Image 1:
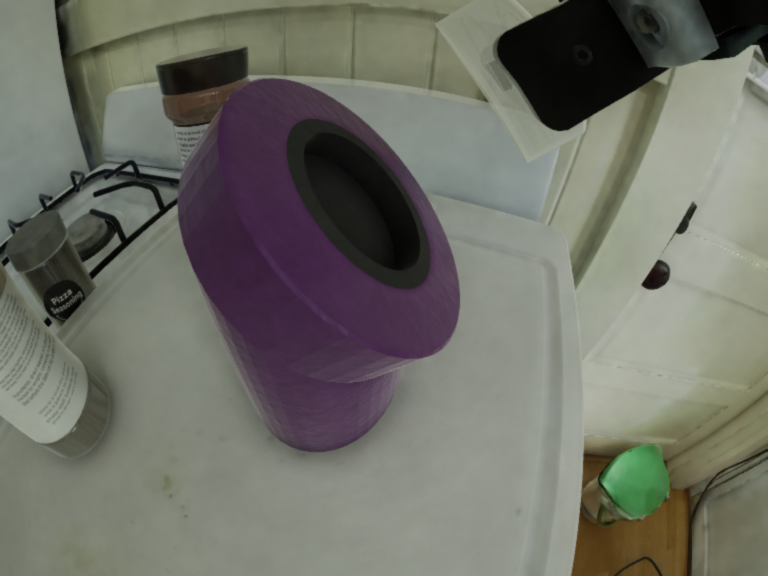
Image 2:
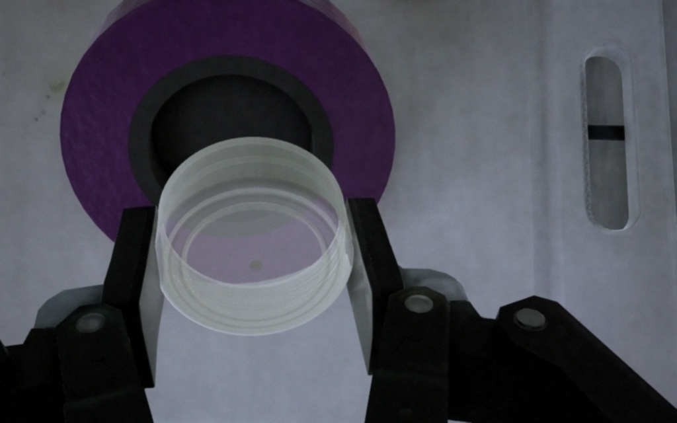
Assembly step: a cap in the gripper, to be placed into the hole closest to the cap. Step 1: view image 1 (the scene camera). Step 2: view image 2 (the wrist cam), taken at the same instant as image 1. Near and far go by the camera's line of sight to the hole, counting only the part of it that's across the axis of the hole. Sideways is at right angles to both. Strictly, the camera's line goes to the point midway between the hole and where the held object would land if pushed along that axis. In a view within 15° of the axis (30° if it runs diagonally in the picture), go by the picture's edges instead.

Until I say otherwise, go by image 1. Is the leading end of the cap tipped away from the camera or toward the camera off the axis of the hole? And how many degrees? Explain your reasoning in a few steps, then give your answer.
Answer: If it were straight, the cap would be seen about 90° from end-on
It's seen about 91° from end-on
Its back end leans 91 - 90 = 1° away from the camera, so its leading end points toward the camera
Answer: Toward, 1°

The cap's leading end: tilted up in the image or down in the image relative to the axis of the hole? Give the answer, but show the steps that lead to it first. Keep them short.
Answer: Leading end at (483, 92)
10 mm back along its center line: (515, 74)
If it were straight, that would be at (514, 72)
The difference has a component of 2.1 px down in the image
At about 3.86 px/mm, that's 2.1 / 3.86 = 0.5 mm
Its back end leans asin(0.5 / 10) = 3° that way, so its leading end points up in the image
Answer: Up

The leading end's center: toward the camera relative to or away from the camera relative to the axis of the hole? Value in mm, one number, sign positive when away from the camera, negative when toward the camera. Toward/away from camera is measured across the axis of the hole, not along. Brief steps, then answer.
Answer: Image 1: leading end at (483, 92), hole at (368, 196)
Image 2: leading end at (252, 217), hole at (232, 152)
Let g be the gap along the axis, d the offset away from image 1's camera, and s the offset downward in image 1
s ≈ -5.1 mm
In image 1 it looks 41.0 mm out along the axis: 0.91 g + 0.42 d + 0.01 s = 41.0
In image 2 it looks 5.1 mm across the axis (right is positive): 1.0 d - 0.05 s = 5.1
Solving: g = 42.9 mm, d = 4.8 mm
Answer: 4.8

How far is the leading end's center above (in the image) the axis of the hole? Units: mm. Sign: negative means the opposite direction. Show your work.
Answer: Leading end at (483, 92), hole at (368, 196)
Gap along the axis ≈ 43.0 mm
Pushed straight in, it lands at (363, 178)
Its miss has a component of 17.4 px up in the image
Scale that way ≈ 3.38 px/mm
Offset = 17.4 / 3.38 = 5.1 mm
Answer: 5.1
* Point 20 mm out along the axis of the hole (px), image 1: (423, 156)
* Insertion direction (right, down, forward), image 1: [-0.74, 0.42, 0.52]
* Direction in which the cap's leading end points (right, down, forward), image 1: [-0.78, 0.39, 0.49]
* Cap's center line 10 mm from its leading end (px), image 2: (254, 243)
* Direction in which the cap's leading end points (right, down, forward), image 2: [-0.12, -0.57, 0.81]
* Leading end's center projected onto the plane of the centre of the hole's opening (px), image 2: (250, 137)

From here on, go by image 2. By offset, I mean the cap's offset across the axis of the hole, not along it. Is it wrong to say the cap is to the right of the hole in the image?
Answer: No

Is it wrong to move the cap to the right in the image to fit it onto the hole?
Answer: Yes
